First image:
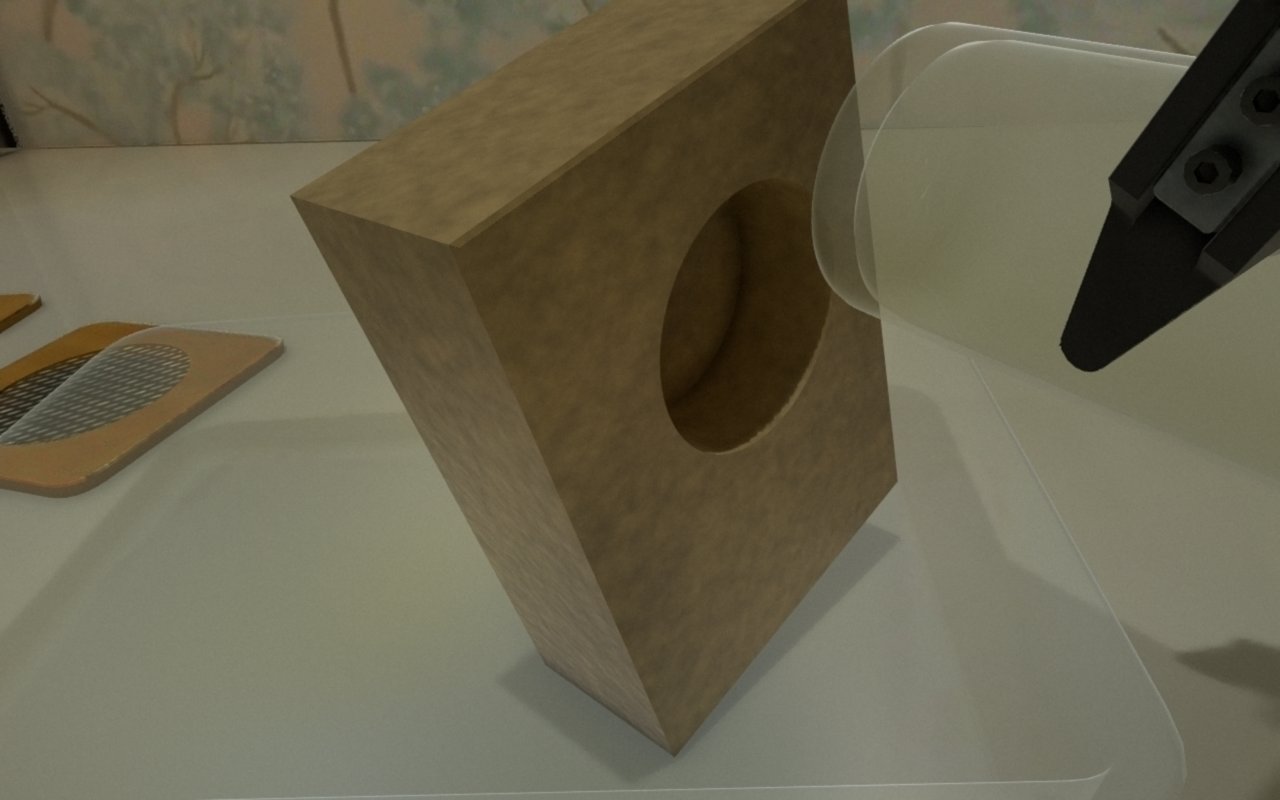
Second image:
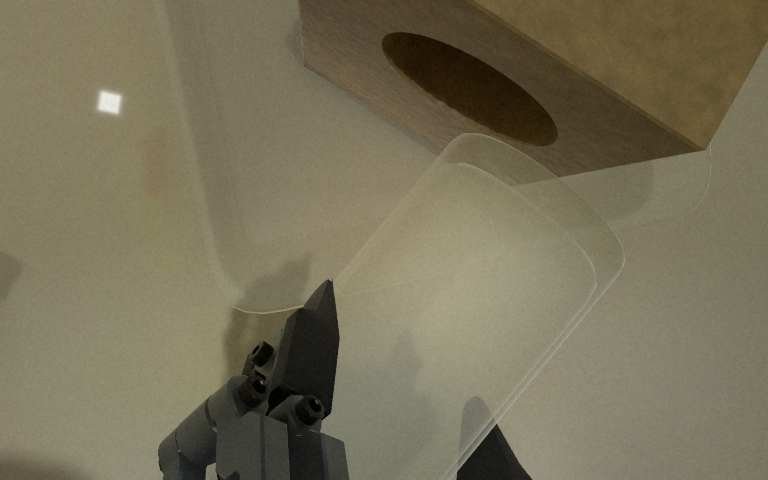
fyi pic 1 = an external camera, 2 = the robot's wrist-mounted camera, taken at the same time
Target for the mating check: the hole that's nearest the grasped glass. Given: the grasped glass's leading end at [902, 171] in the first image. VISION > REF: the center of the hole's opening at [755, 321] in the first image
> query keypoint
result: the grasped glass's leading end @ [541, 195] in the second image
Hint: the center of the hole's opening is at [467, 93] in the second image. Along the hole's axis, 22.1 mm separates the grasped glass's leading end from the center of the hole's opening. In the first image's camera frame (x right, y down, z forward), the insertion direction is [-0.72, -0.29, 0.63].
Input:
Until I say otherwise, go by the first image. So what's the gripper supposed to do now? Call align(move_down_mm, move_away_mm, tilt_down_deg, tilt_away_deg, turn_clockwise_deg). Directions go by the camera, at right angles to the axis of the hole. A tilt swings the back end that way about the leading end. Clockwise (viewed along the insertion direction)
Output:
align(39.7, -9.5, -7, 7, 0)
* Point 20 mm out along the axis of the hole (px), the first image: [827, 342]
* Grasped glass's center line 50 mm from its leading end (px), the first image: [1120, 234]
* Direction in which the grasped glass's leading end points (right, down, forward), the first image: [-0.61, -0.40, 0.69]
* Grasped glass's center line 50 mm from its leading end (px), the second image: [434, 324]
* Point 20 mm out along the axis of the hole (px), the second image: [437, 144]
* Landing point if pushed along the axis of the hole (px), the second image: [577, 132]
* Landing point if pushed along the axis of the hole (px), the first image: [817, 159]
